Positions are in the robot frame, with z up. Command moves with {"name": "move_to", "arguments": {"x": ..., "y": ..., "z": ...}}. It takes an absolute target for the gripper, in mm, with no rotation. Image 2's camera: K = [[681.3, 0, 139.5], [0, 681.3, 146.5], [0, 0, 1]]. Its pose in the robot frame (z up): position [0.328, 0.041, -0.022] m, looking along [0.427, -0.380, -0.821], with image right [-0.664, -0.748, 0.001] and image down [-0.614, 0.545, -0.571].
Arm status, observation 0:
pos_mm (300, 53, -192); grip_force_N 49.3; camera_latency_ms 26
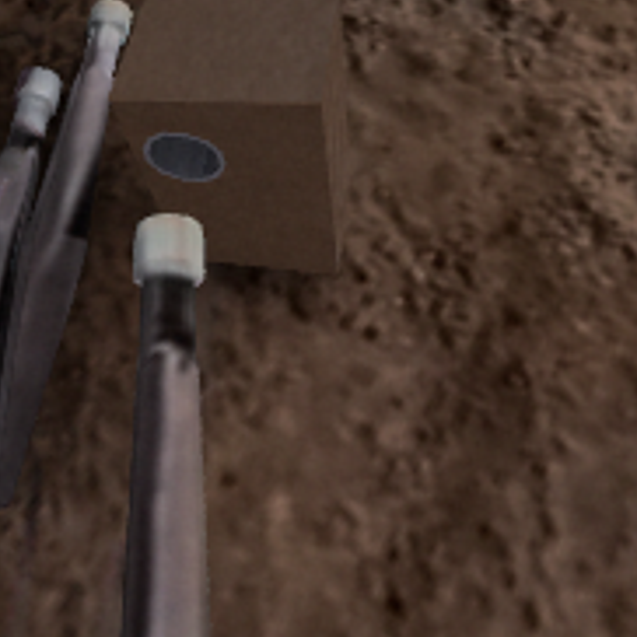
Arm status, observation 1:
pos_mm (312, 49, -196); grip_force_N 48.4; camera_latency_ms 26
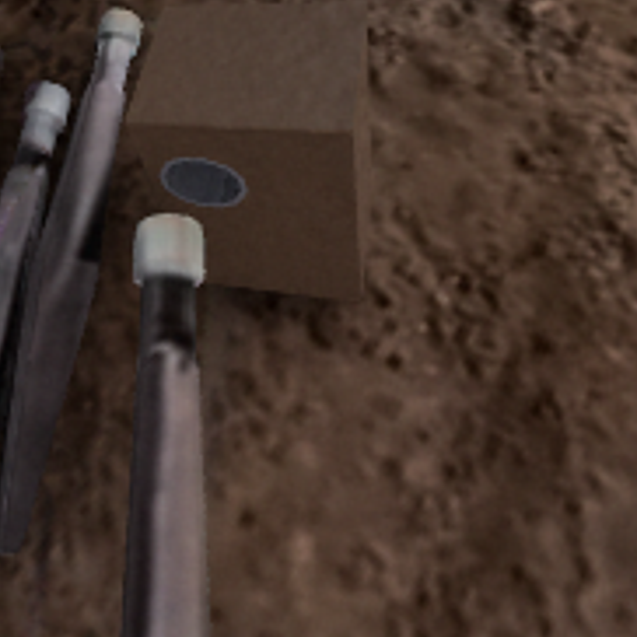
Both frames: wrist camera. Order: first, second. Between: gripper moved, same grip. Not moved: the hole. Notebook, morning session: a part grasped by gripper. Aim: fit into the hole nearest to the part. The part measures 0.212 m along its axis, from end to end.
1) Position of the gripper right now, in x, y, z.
(312, 49, -196)

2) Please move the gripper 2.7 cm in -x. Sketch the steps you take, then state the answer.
Now at (312, 49, -196)
Move by (-27, 0, 0)
x: 312 - 27 = 285
y: 49 + 0 = 49
z: -196 + 0 = -196
Answer: {"name": "move_to", "arguments": {"x": 285, "y": 49, "z": -196}}

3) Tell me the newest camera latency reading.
26 ms
